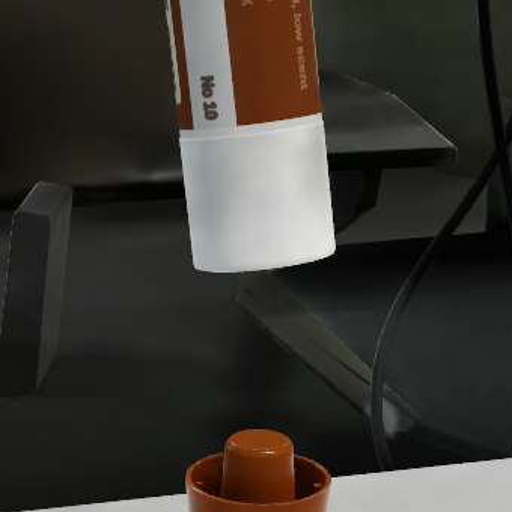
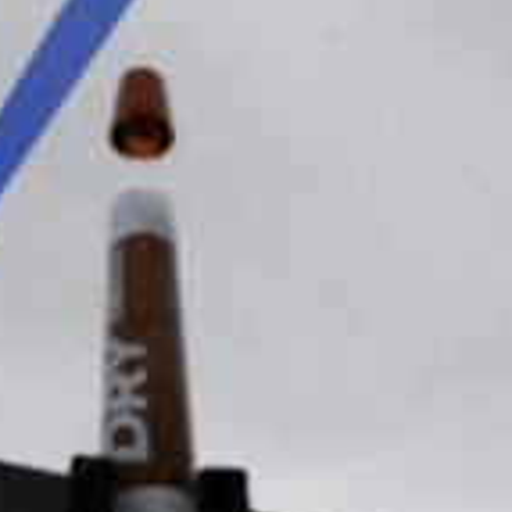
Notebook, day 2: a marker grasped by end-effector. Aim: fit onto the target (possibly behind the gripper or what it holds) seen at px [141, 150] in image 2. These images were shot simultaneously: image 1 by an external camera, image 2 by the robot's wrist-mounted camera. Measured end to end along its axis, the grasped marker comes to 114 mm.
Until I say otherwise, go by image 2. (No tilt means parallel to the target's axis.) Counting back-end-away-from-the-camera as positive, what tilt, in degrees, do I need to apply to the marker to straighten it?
11 degrees
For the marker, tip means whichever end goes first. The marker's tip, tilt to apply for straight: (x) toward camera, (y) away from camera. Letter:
x
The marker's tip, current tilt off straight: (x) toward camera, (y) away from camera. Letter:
y
